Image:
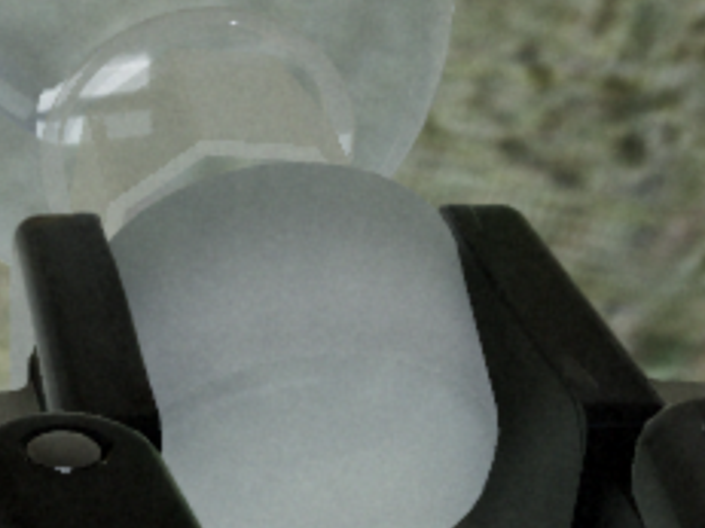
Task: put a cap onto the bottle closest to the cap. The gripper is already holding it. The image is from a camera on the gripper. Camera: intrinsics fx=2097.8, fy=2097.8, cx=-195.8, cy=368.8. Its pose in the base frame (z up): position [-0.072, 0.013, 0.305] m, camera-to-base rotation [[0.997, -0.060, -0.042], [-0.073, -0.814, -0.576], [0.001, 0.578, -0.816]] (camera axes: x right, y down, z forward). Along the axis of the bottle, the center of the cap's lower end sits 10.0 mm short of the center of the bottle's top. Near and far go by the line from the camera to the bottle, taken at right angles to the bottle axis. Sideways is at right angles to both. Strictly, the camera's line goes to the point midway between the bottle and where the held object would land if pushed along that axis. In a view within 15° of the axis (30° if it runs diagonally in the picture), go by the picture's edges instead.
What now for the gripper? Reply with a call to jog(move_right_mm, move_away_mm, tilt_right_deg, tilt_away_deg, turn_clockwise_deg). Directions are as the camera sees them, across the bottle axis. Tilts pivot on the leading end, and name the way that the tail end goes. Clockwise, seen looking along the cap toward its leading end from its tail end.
jog(-1.9, 2.9, 5, -14, 0)
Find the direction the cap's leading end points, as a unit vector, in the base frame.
[0.02, 0.26, -0.97]
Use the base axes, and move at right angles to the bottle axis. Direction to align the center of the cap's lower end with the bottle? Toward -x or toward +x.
-x
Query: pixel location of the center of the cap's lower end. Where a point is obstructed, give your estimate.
[267, 292]
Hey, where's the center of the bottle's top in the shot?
[231, 260]
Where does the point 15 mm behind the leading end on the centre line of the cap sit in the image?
[296, 445]
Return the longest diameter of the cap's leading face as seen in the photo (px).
381 px
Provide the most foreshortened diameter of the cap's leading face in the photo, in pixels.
242 px
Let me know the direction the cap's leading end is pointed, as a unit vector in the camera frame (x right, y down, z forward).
[0.00, -0.77, 0.64]
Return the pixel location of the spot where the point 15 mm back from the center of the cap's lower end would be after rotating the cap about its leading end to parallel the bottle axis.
[304, 406]
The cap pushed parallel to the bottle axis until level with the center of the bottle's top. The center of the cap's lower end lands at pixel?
[245, 225]
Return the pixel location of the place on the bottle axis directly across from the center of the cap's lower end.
[252, 328]
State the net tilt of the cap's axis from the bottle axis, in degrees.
15°
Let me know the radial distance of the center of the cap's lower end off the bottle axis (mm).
3.4 mm
